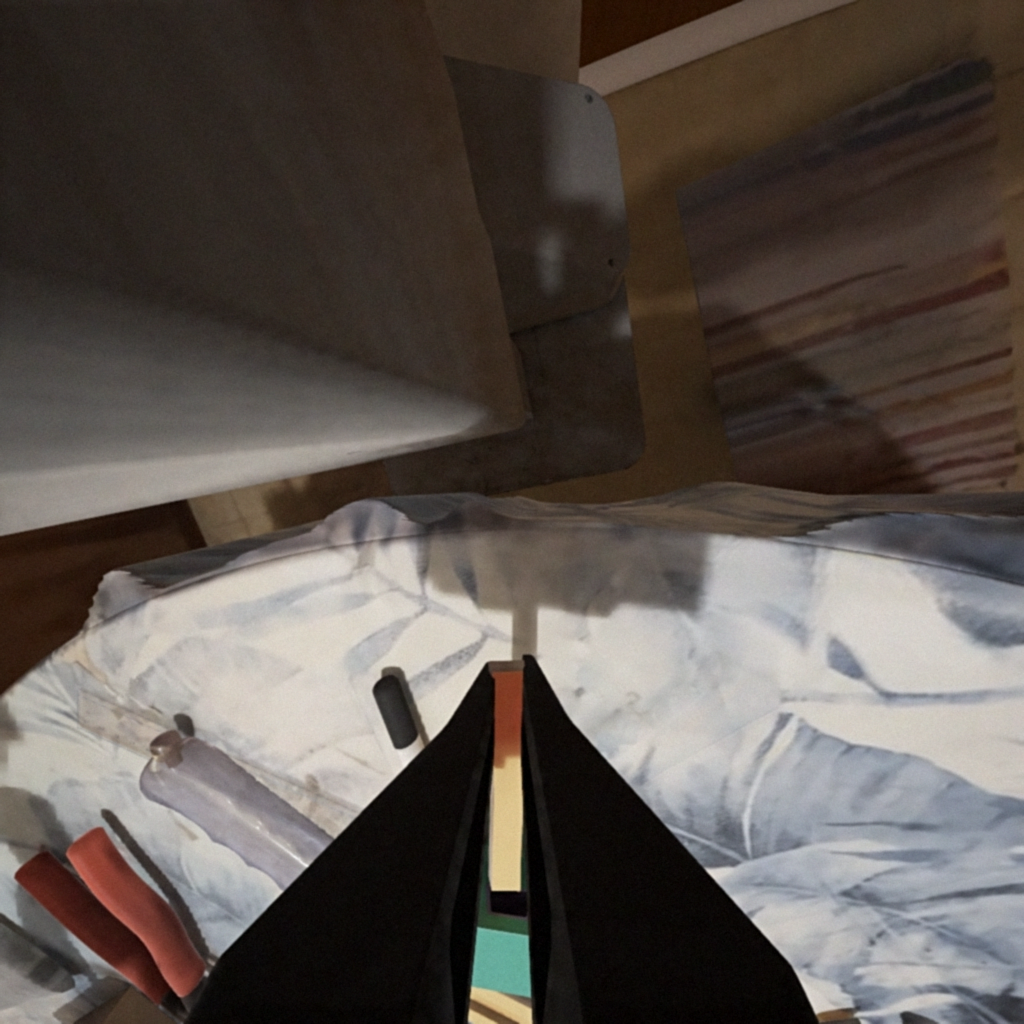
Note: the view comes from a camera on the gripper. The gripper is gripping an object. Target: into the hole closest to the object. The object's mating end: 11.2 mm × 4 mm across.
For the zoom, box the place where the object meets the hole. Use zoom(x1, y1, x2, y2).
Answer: zoom(390, 780, 570, 960)
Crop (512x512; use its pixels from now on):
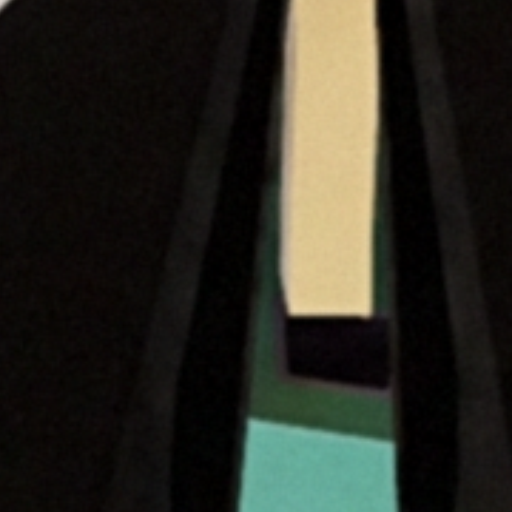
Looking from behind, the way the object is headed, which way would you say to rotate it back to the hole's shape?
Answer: Clockwise.
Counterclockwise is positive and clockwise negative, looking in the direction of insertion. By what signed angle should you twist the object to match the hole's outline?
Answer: -6°
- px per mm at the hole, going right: 8.3
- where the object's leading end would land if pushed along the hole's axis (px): [325, 321]
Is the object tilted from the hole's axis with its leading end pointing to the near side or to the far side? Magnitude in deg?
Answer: far side, 5°
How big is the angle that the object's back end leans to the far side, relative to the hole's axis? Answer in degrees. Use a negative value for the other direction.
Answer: -5
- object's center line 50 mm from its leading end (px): [326, 11]
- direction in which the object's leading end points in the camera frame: [-0.01, 0.94, 0.33]
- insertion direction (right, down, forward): [0.00, 0.97, 0.24]
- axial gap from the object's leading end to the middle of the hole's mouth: 4.5 mm
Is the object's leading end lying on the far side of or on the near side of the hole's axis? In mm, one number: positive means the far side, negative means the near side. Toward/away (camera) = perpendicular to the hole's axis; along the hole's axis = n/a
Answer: 2.3
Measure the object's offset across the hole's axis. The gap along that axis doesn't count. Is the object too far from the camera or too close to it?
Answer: Too far from the camera, by 2.3 mm.
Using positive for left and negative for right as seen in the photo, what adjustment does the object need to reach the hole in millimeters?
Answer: -1.1 mm
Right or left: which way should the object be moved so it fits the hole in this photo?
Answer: right
